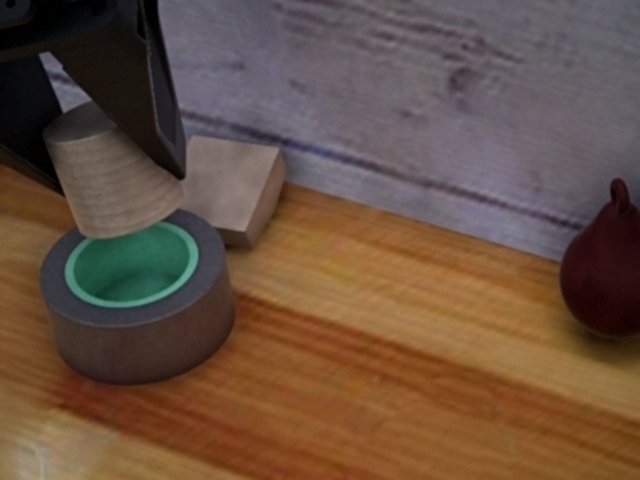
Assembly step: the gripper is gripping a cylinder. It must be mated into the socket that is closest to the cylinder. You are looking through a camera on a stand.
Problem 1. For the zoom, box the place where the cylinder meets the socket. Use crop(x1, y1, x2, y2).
crop(0, 90, 290, 380)
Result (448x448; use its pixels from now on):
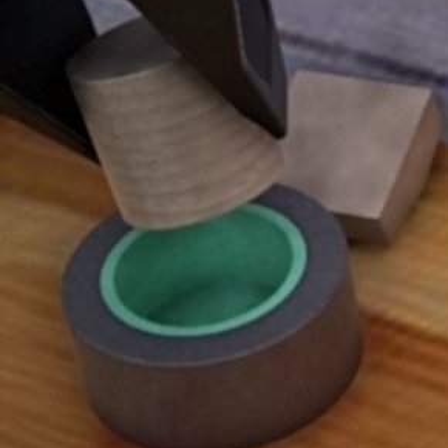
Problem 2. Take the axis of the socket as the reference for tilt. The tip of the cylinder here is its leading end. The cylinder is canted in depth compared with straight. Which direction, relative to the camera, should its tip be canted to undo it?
Away from the camera
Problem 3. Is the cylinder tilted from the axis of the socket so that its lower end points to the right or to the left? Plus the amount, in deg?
8° right
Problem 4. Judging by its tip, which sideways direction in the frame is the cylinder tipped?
Right
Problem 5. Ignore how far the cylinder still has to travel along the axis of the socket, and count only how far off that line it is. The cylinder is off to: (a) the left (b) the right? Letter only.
b
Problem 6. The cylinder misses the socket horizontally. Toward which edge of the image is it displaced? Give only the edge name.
right
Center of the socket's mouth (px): (203, 266)
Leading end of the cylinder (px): (205, 187)
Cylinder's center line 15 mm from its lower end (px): (176, 112)
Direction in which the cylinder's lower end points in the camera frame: [0.30, 0.87, 0.40]
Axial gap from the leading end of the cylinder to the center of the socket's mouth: 17.8 mm
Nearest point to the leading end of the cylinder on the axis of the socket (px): (185, 189)
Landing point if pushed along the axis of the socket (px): (222, 264)
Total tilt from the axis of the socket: 18°
